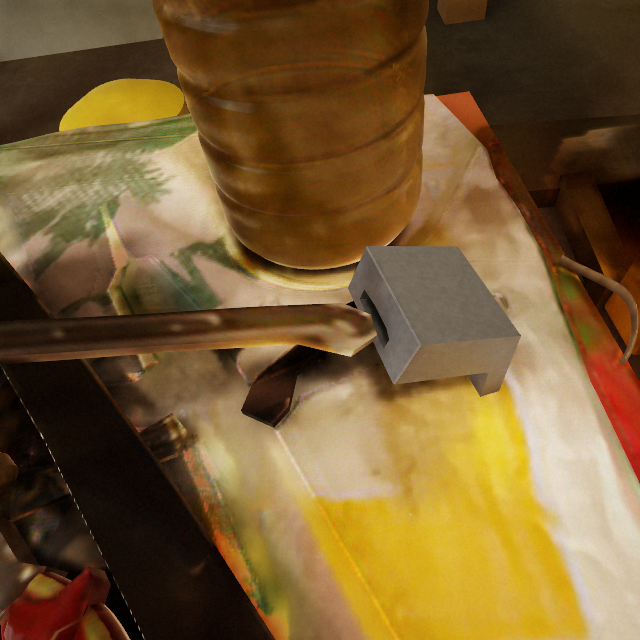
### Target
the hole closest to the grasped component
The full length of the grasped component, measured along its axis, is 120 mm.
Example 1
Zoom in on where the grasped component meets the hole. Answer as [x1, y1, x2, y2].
[170, 180, 480, 490]
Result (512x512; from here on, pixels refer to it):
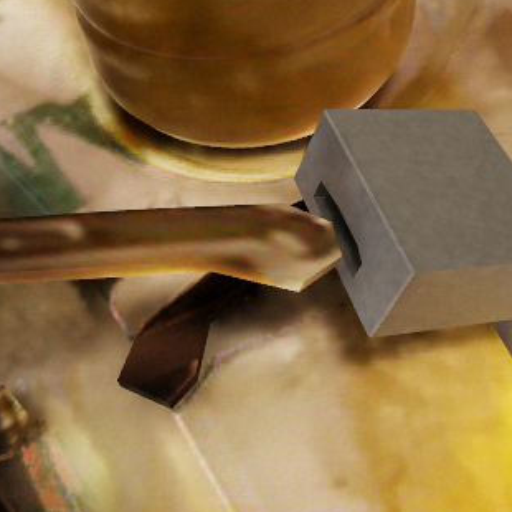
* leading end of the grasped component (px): (336, 241)
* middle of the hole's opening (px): (337, 226)
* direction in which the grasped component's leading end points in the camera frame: [0.91, -0.06, 0.41]
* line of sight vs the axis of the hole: 60 degrees
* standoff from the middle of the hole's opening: 1.2 mm
